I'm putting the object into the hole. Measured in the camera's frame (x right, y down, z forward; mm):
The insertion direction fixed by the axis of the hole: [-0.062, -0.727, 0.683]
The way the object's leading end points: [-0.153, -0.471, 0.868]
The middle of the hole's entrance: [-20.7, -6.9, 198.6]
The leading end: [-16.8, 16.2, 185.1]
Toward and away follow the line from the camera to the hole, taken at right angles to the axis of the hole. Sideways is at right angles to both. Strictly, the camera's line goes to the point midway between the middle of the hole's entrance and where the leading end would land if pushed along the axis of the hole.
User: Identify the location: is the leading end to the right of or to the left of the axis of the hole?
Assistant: right

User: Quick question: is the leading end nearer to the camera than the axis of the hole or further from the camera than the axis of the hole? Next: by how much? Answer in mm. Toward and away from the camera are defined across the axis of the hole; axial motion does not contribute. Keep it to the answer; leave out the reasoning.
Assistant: 6 mm further

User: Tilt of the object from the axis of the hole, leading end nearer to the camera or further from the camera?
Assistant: further

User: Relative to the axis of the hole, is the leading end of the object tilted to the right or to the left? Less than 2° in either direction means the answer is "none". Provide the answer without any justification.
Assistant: left
